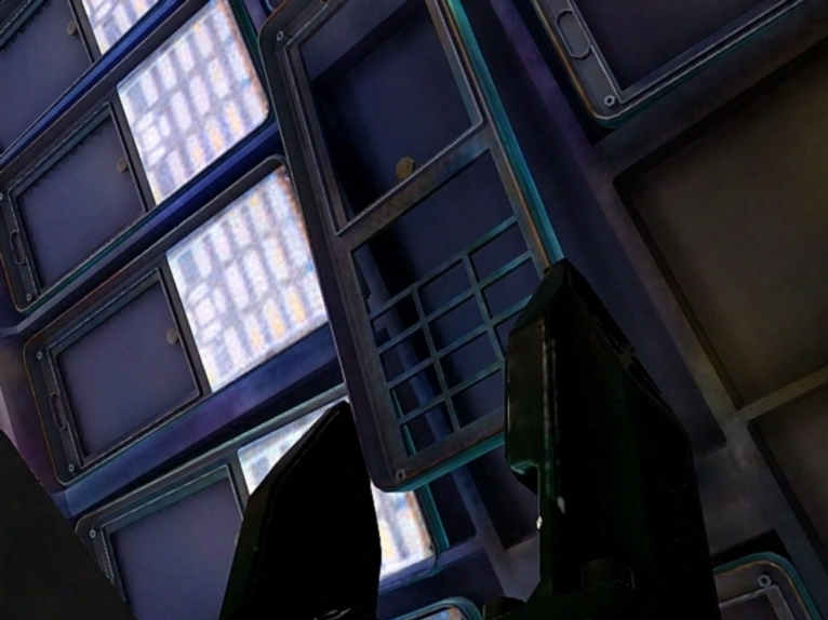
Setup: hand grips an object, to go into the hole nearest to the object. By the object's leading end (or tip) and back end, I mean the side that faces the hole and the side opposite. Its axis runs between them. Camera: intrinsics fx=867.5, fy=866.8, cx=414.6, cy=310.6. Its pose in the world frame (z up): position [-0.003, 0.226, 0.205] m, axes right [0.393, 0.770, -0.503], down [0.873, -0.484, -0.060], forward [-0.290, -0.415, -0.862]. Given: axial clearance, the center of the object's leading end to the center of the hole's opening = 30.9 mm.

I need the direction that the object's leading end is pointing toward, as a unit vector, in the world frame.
[0.19, 0.10, -0.98]
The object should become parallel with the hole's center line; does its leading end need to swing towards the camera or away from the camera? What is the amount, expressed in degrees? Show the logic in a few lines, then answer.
If it were straight, the object would be seen about 33° from end-on
It's seen about 45° from end-on
Its back end leans 45 - 33 = 12° away from the camera, so its leading end points towards the camera
So: 12° away
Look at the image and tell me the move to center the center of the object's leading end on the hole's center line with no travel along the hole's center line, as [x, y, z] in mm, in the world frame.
[10.3, -2.4, 0.0]
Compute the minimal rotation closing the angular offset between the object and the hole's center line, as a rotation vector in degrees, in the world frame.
[-6, 11, 0]
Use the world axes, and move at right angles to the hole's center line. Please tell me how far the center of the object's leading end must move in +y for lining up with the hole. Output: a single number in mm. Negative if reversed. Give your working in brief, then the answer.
Move down in the image ≈ 8.6 mm, along [0.66, -0.75, 0.00]
Move away from the camera ≈ -6.1 mm, along [-0.75, -0.66, 0.00]
y: 8.6 × -0.75 + -6.1 × -0.66 = -2.4 mm
So: -2.4
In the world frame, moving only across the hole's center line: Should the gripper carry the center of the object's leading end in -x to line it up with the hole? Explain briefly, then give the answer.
Move down in the image ≈ 8.6 mm, along [0.66, -0.75, 0.00]
Move away from the camera ≈ -6.1 mm, along [-0.75, -0.66, 0.00]
x: 8.6 × 0.66 + -6.1 × -0.75 = 10.3 mm
So: No
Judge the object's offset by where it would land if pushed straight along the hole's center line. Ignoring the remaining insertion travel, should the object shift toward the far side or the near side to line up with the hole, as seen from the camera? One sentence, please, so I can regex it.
It should shift toward the near side.
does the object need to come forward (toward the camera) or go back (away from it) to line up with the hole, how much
forward, 6.1 mm
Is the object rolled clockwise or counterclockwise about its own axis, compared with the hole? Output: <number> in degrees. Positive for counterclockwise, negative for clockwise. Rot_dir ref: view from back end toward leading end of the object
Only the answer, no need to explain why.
-1
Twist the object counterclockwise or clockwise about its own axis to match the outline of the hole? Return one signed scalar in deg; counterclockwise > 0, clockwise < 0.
1
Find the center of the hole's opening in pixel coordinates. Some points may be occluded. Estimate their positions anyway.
x=481, y=241
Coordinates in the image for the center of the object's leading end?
x=410, y=178
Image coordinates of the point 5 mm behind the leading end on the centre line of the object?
x=396, y=171
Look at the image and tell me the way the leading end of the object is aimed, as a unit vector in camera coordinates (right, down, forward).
[0.64, 0.17, 0.75]
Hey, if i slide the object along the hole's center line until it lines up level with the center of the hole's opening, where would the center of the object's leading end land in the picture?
x=472, y=201
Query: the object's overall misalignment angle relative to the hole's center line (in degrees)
12
